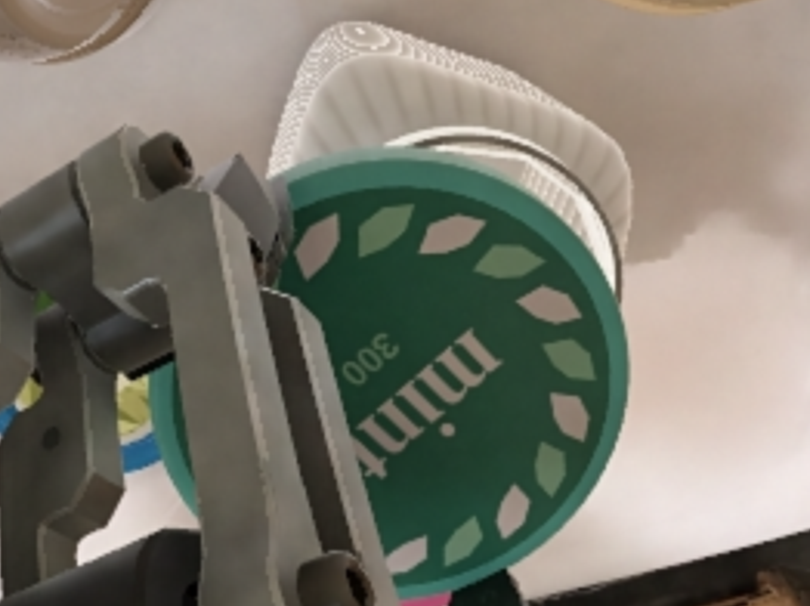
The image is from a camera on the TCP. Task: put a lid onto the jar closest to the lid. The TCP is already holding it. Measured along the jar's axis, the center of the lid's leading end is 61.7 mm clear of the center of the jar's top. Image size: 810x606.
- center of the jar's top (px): (463, 300)
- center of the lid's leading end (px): (388, 378)
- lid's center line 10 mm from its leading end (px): (394, 400)
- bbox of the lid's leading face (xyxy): [155, 147, 612, 569]
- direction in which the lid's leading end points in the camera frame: [-0.10, -0.27, 0.96]
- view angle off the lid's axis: 24.0 deg
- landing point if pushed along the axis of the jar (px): (371, 273)
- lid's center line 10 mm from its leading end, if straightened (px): (392, 401)

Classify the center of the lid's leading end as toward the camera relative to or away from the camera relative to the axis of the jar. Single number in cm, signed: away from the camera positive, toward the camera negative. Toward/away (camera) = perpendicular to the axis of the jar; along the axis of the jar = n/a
-1.4

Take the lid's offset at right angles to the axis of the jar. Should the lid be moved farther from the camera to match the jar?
Yes

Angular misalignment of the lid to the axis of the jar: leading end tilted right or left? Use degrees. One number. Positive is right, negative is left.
-1.6
